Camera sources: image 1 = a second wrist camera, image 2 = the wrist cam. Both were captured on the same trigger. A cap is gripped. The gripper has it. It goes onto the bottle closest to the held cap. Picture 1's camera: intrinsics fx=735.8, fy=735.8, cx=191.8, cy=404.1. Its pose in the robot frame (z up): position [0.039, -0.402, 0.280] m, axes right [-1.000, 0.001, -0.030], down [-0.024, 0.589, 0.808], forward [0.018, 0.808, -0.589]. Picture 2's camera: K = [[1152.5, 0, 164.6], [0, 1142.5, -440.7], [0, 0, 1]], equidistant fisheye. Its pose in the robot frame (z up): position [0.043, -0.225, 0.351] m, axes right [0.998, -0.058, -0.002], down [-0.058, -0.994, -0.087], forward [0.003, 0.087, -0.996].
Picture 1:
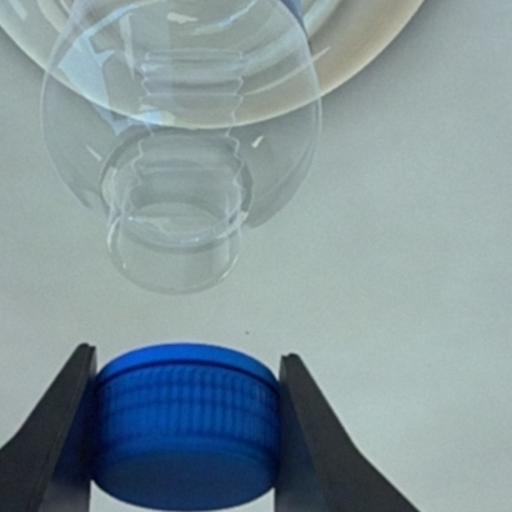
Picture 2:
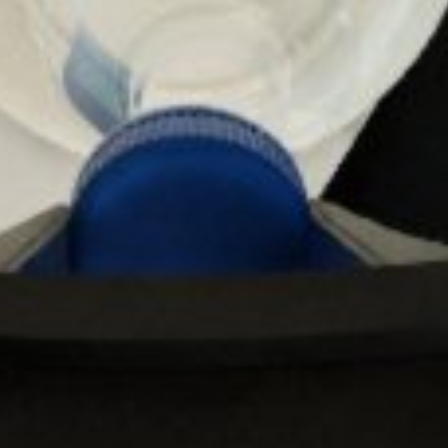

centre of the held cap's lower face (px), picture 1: [186, 392]
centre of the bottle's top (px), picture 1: [173, 248]
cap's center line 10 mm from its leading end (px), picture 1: [185, 445]
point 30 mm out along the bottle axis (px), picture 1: [165, 366]
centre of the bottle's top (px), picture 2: [209, 122]
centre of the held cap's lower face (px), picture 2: [189, 211]
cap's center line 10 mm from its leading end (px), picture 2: [189, 235]
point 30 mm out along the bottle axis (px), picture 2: [216, 201]
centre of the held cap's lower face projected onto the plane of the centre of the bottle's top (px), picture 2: [185, 117]
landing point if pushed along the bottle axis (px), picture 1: [192, 253]
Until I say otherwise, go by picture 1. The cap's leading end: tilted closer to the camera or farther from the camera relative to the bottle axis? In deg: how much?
8° closer
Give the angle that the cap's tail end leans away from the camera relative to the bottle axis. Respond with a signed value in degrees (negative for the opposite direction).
8
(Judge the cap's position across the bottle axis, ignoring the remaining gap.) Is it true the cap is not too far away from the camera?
No
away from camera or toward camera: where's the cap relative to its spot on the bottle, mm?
away from camera, 0.9 mm
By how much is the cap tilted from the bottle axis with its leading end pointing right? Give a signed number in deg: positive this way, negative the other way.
-2
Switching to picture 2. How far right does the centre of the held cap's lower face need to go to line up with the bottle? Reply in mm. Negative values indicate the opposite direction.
3.8
